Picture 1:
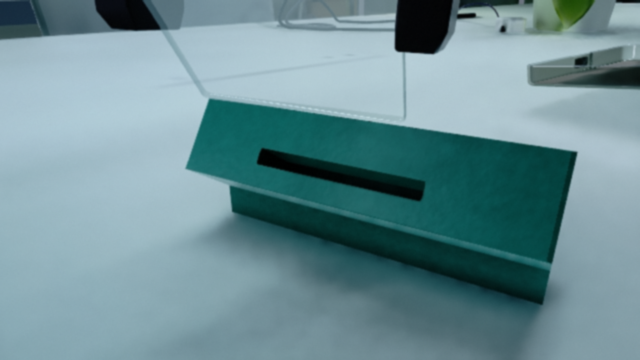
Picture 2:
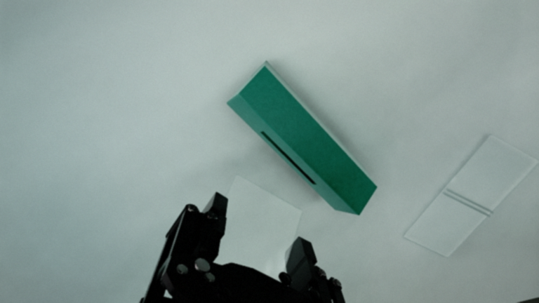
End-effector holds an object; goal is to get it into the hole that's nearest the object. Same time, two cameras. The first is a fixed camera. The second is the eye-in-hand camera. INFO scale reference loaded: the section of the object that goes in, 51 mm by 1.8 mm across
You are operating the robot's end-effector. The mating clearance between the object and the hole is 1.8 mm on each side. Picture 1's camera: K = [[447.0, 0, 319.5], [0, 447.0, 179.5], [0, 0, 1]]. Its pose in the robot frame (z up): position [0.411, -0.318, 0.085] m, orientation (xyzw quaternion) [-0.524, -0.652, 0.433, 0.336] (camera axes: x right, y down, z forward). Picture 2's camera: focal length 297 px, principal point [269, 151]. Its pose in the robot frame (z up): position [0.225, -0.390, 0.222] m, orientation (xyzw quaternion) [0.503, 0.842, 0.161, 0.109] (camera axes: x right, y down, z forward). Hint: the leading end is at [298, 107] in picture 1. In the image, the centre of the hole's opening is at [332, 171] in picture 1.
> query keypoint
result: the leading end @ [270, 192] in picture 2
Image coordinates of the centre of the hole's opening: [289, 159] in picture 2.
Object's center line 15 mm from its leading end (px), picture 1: [283, 63]
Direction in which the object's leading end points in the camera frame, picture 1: [0.18, 0.47, 0.86]
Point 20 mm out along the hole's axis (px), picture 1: [300, 151]
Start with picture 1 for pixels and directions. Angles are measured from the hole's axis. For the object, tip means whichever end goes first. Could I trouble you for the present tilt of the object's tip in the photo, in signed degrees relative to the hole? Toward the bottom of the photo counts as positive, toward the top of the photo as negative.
+13°
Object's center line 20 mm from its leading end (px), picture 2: [259, 221]
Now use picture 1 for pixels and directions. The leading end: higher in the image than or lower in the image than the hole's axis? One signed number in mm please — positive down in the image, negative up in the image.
-8.0
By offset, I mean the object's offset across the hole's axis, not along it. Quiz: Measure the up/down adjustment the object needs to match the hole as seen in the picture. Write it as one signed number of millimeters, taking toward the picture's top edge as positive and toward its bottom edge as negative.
-8.0 mm
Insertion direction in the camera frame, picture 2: [0.60, -0.74, 0.30]
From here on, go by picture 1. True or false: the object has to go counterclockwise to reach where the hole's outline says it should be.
False.
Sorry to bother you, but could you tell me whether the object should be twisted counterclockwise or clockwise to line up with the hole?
Clockwise
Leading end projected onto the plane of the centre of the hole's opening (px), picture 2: [296, 159]
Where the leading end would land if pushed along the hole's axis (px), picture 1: [344, 144]
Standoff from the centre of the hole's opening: 28.0 mm
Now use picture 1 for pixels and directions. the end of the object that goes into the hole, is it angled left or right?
left
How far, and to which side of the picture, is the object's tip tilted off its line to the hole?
15° to the left
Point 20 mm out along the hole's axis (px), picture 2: [271, 181]
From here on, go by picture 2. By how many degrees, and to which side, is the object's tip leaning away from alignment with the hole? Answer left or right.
15 degrees, left
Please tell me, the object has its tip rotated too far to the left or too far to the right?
Too far to the left.
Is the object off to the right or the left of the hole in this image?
The right
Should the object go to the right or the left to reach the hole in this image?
The left
